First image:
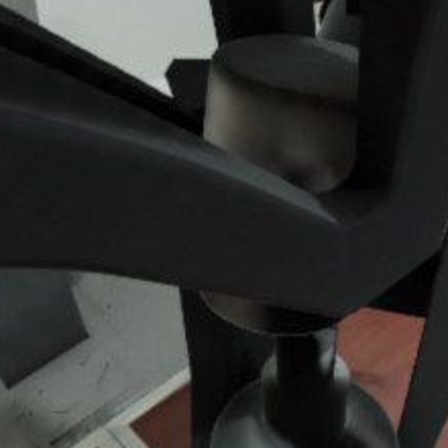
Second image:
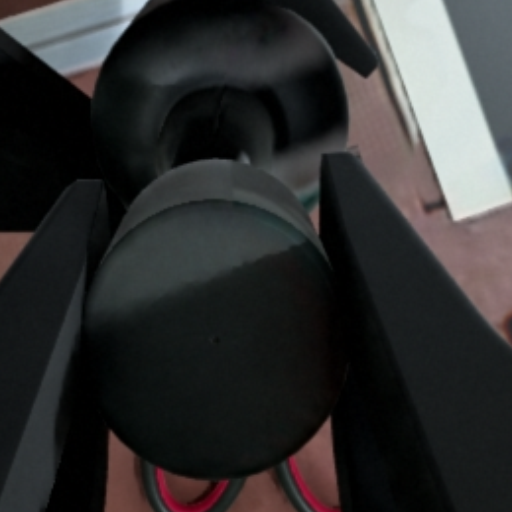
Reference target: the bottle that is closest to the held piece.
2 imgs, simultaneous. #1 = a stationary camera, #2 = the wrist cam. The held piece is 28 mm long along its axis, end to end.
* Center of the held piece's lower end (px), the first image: (278, 280)
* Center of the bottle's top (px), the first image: (306, 321)
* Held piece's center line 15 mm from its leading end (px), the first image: (295, 175)
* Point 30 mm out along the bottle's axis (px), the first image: (308, 126)
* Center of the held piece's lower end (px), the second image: (217, 264)
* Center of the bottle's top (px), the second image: (209, 187)
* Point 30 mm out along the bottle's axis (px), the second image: (189, 291)
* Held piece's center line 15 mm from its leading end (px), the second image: (216, 300)
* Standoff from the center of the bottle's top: 10.5 mm
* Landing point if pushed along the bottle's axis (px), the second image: (221, 230)
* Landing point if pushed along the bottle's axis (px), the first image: (280, 338)

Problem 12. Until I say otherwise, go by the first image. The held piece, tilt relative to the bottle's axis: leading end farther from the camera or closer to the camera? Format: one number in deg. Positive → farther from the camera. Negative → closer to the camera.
-1

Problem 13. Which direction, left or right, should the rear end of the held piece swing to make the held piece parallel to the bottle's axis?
Left

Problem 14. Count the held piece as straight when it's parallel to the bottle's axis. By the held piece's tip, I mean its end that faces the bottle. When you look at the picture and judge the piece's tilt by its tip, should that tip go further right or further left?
The tip should go further right.

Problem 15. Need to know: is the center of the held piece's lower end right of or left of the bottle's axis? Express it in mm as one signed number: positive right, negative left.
-3.6

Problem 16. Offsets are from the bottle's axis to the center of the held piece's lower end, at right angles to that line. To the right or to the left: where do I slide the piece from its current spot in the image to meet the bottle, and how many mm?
To the right, 3.6 mm

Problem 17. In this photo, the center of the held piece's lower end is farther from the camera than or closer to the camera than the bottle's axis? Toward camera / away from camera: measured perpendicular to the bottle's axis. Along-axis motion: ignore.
Closer

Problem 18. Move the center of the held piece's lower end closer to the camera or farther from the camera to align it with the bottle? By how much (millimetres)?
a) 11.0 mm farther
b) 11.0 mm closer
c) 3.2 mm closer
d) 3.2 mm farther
d

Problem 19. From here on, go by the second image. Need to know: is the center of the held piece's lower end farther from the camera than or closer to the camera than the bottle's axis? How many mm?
4.4 mm farther

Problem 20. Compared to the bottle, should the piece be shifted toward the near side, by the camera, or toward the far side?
Toward the near side, 4.4 mm.
